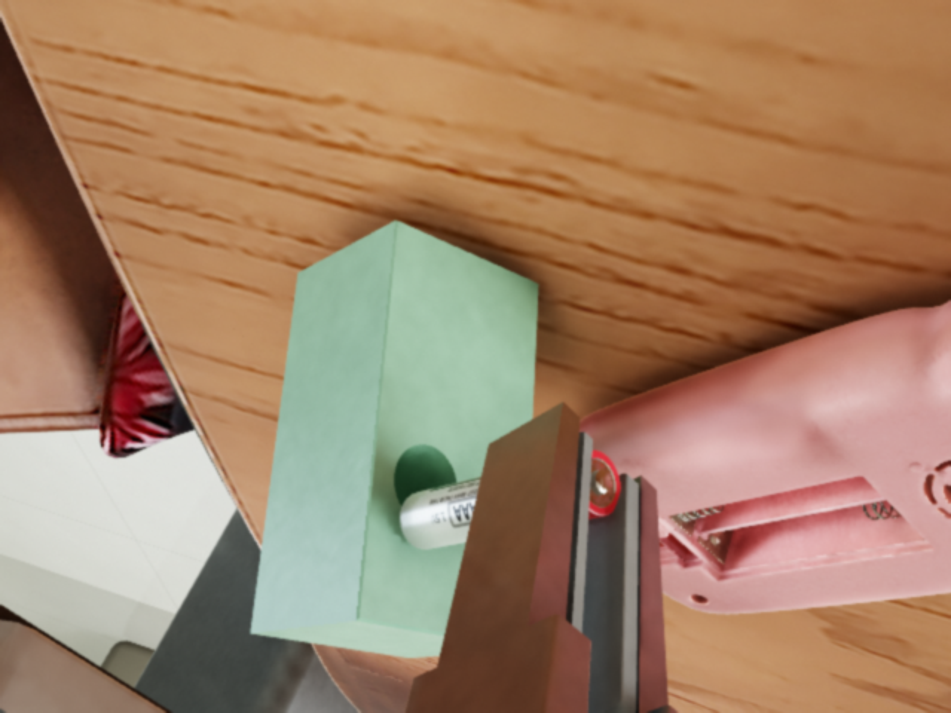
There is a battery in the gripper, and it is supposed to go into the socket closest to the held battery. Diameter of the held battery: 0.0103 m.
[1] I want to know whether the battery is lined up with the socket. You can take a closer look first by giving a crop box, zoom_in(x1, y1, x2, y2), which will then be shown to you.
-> zoom_in(300, 390, 550, 640)
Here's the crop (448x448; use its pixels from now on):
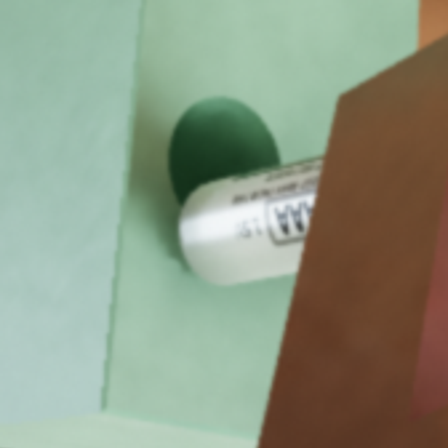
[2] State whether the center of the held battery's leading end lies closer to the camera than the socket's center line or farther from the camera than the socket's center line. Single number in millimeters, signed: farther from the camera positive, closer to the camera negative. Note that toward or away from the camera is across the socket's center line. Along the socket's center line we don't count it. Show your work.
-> Leading end at [217, 234], socket at [226, 167]
Gap along the axis ≈ 1.3 mm
Pushed straight in, it lands at [208, 235]
Its miss has a component of 31.9 px closer to the camera
Scale that way ≈ 7.64 px/mm
Offset = 31.9 / 7.64 = 4.2 mm
Final answer: -4.2
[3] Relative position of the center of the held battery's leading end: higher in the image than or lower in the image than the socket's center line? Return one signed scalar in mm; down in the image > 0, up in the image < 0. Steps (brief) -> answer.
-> Leading end at [217, 234], socket at [226, 167]
Gap along the axis ≈ 1.3 mm
Pushed straight in, it lands at [208, 235]
Its miss has a component of 62.2 px down in the image
Scale that way ≈ 9.94 px/mm
Offset = 62.2 / 9.94 = 6.3 mm
Final answer: 6.3
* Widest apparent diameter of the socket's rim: 145 px
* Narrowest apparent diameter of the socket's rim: 111 px
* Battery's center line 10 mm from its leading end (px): [281, 220]
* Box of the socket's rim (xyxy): [168, 96, 282, 240]
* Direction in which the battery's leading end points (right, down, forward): [-0.66, 0.24, 0.71]
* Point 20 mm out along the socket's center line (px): [357, 135]
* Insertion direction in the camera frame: [-0.66, 0.24, 0.72]
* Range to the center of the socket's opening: 20.7 cm
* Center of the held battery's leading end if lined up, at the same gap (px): [234, 165]
